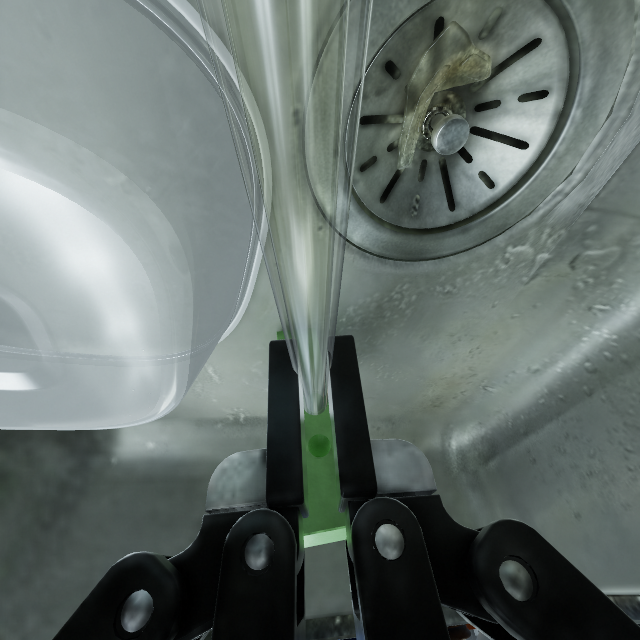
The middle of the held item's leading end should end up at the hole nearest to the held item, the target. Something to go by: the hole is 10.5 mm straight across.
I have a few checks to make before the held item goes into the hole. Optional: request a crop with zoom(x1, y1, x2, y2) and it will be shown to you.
zoom(230, 320, 380, 470)
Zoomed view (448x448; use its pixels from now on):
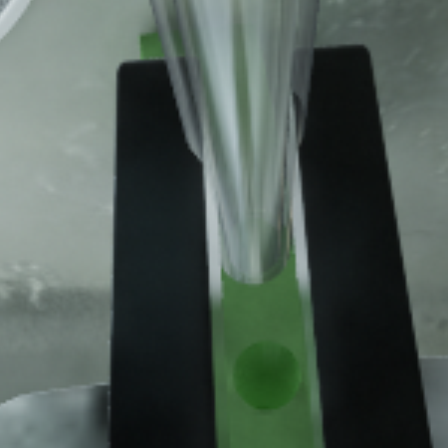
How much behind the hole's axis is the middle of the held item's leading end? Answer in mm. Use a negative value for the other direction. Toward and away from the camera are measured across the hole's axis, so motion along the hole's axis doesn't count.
+5
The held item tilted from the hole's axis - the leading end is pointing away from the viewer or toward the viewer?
away
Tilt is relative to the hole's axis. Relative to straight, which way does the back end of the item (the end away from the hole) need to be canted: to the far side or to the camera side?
Far side
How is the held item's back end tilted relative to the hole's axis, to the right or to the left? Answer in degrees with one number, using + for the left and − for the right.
+1
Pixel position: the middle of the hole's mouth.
[266, 374]
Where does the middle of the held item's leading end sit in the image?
[253, 246]
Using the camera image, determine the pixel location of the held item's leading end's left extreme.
[216, 243]
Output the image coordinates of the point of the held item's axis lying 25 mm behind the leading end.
[250, 200]
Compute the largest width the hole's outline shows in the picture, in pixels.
69
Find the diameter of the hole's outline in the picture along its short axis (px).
67
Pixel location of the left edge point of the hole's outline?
[233, 372]
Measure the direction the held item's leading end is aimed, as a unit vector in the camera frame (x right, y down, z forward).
[0.00, 0.43, 0.90]
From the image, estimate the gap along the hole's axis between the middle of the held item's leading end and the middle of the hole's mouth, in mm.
34
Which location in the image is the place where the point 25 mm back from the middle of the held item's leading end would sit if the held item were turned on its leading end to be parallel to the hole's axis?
[258, 142]
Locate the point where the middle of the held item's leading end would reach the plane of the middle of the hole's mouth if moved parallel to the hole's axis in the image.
[249, 344]
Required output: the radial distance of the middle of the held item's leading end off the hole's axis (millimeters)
6
